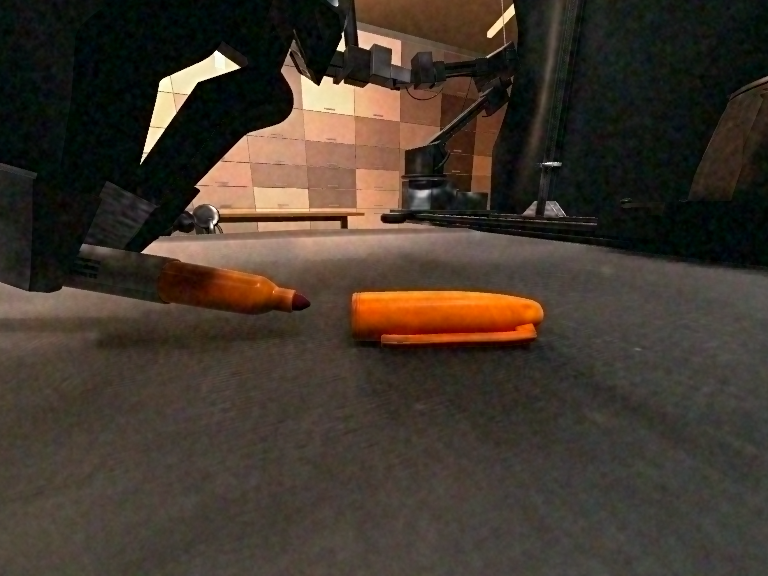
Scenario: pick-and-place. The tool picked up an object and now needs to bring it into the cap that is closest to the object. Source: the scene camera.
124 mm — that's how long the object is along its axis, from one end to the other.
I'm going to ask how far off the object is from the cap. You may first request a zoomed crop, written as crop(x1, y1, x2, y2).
crop(210, 200, 380, 370)
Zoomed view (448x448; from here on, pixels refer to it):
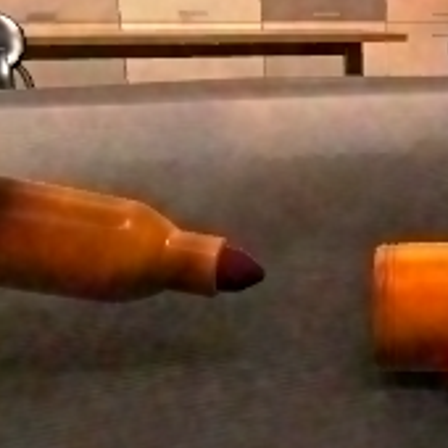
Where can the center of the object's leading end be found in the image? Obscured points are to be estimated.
[265, 275]
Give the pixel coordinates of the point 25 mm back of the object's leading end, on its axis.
[21, 235]
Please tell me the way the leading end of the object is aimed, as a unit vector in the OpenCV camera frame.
[0.98, 0.17, 0.09]
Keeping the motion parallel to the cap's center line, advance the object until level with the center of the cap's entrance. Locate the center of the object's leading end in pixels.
[378, 274]
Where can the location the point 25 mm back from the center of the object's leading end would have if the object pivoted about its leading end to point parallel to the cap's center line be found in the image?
[25, 278]
